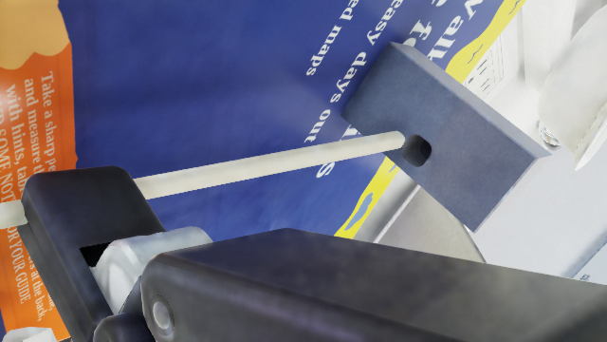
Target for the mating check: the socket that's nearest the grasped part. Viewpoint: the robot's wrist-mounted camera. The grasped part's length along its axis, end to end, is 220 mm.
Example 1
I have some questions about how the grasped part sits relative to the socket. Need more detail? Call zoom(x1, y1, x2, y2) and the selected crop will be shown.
zoom(340, 90, 440, 190)
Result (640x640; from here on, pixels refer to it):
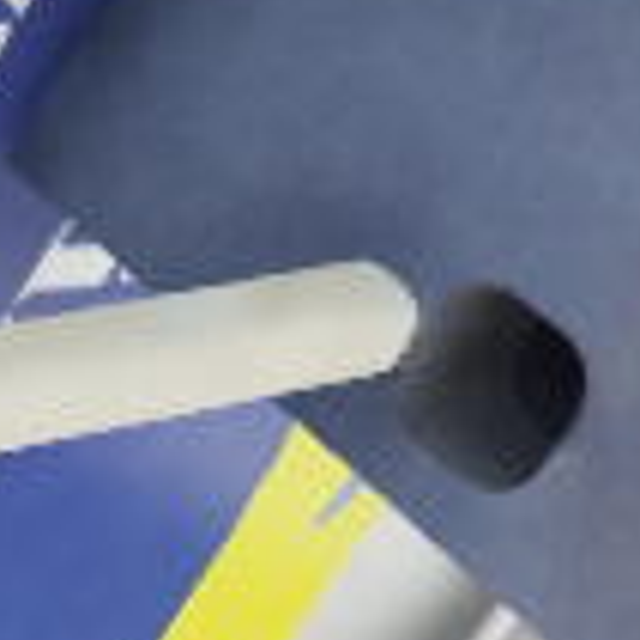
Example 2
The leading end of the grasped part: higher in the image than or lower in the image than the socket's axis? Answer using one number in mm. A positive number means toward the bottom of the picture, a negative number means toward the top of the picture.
-4.5
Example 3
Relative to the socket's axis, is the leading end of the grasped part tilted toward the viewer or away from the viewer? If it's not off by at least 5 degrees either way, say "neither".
toward
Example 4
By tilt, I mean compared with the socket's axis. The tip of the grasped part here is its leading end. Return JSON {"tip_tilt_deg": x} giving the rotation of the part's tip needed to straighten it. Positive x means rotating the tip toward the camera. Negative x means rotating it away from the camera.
{"tip_tilt_deg": -10}
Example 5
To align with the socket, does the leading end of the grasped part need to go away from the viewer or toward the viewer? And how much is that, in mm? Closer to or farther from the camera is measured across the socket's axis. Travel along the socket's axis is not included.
toward, 2.7 mm
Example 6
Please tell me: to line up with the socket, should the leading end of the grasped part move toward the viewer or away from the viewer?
toward
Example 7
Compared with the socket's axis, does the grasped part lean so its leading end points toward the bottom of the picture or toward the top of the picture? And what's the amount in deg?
up, 3 degrees
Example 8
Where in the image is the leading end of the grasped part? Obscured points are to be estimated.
(373, 315)
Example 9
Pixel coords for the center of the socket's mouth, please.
(488, 388)
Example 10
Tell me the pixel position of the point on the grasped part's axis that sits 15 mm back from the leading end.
(204, 348)
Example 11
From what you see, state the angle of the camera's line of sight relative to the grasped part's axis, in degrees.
35 degrees
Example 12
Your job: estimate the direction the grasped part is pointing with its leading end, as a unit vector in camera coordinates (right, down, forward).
[0.67, -0.14, 0.73]
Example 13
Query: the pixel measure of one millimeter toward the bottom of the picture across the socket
18.6
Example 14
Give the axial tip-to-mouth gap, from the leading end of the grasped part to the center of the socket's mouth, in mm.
7.9 mm
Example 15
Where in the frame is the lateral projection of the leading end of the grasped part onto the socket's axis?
(428, 395)
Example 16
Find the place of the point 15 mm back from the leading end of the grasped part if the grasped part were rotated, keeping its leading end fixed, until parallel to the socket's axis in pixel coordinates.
(246, 326)
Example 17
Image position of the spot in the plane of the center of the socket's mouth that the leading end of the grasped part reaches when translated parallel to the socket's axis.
(434, 310)
